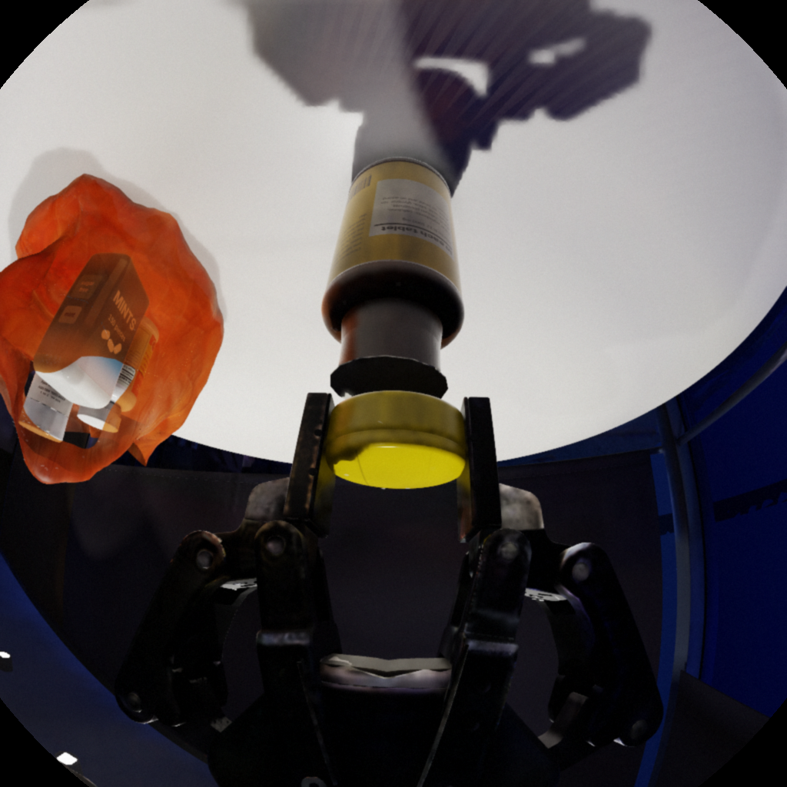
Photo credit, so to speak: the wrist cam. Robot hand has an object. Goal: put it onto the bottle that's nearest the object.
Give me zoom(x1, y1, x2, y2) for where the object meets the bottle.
zoom(300, 250, 560, 510)
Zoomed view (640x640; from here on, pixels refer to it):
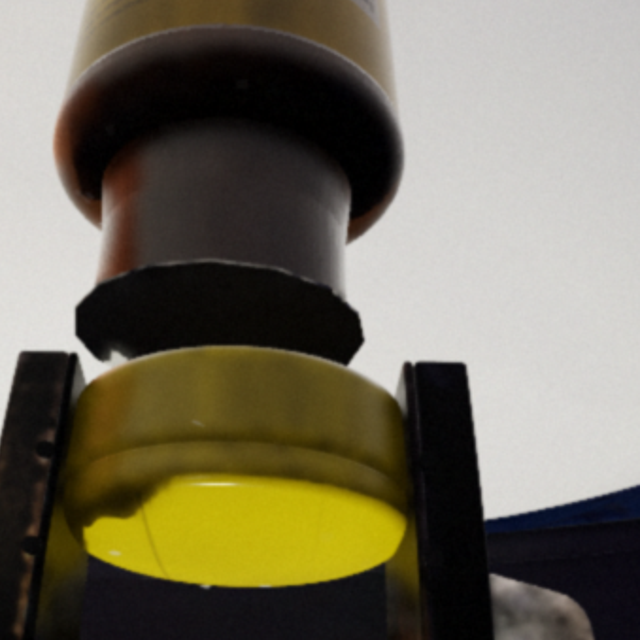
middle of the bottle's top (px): (218,338)
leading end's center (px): (239,430)
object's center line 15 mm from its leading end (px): (234,549)
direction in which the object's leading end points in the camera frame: [0.04, -0.86, 0.51]
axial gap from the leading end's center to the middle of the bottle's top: 12.0 mm
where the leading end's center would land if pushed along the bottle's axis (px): (242,341)
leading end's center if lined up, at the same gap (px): (213,428)
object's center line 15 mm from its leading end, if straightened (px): (234,552)

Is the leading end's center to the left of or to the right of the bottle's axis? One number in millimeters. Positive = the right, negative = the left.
+3.0

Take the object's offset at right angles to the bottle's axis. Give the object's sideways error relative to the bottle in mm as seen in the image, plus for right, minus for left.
+3.0 mm

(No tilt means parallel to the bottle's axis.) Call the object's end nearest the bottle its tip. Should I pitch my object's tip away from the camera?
No.

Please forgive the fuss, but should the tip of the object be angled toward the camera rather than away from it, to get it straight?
Yes
